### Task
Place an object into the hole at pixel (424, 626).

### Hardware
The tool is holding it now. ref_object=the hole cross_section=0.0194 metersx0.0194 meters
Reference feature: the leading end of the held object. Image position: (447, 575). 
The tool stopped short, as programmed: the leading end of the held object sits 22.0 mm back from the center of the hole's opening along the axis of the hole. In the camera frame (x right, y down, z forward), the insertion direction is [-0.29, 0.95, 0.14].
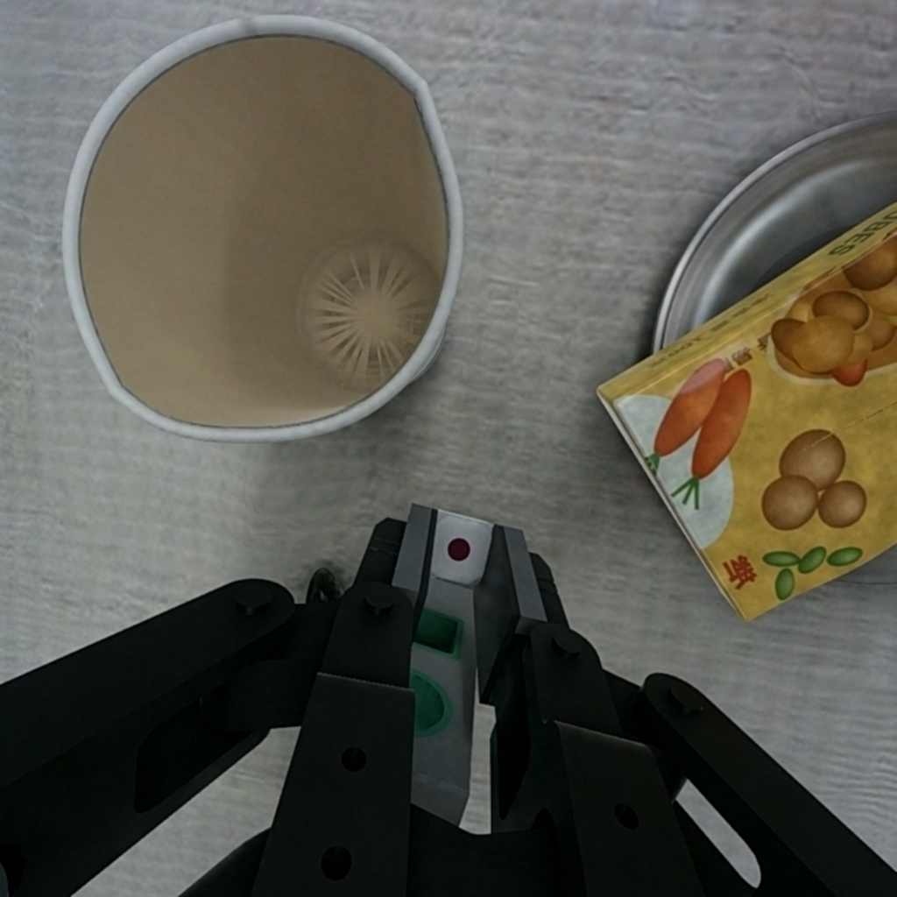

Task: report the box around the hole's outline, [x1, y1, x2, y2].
[385, 602, 458, 655]
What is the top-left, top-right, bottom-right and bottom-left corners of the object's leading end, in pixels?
(417, 563), (472, 576), (481, 588), (419, 574)
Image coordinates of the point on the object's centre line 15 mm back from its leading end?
(461, 519)
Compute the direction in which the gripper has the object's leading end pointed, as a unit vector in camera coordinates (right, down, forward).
[-0.25, 0.96, -0.10]
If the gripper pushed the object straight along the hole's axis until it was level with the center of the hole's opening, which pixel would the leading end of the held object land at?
(424, 649)
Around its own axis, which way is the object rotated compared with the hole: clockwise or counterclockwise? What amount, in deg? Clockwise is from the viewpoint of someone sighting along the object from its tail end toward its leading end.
counterclockwise, 8.0 degrees
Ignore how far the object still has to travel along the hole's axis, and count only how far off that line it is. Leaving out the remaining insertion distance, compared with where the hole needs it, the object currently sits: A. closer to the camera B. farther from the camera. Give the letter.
A
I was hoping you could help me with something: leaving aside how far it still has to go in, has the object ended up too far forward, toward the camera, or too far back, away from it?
forward
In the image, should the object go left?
Yes
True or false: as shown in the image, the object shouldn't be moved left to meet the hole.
False
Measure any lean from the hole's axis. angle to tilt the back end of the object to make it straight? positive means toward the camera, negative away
+13.5°
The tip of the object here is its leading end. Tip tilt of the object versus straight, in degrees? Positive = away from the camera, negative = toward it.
-13.5°
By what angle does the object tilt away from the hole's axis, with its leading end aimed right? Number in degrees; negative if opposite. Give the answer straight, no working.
3.3
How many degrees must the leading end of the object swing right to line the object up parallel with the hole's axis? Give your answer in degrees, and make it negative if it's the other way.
-3.3
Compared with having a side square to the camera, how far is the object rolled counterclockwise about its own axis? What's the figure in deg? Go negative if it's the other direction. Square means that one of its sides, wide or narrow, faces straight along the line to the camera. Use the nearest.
8.3
